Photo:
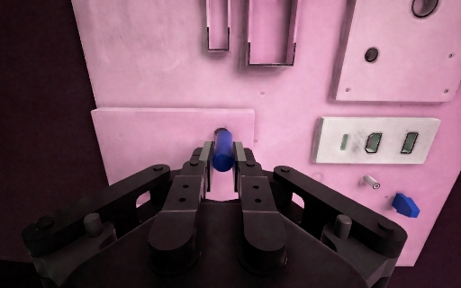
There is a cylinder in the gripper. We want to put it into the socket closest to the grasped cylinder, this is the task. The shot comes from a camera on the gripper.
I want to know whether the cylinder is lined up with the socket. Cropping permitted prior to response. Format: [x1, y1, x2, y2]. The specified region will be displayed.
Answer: [180, 80, 280, 180]
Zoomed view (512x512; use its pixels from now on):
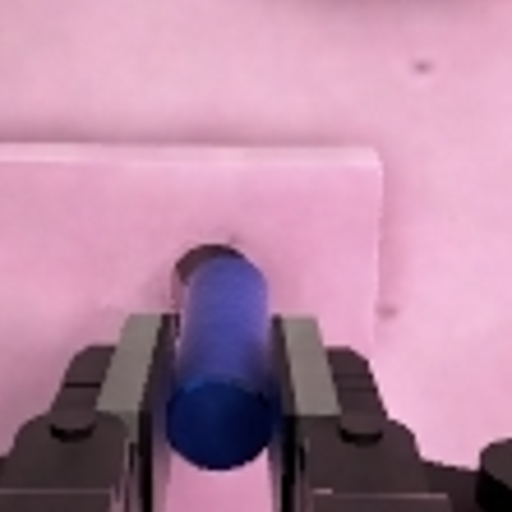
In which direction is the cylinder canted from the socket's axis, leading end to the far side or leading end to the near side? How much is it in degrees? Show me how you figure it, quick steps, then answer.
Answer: If it were straight, the cylinder would be seen about 20° from end-on
It's seen about 22° from end-on
Its back end leans 22 - 20 = 2° to the far side, so its leading end points to the near side
Final answer: 2° to the near side
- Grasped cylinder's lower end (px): (227,294)
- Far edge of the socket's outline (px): (209,326)
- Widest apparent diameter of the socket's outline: 87 px
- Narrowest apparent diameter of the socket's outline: 81 px
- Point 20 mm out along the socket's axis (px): (208,326)
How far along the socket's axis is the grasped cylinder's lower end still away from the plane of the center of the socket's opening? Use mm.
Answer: Unclear at this size: probably 0 to 15 mm. A closer look would help.
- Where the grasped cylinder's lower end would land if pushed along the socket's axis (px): (228,287)
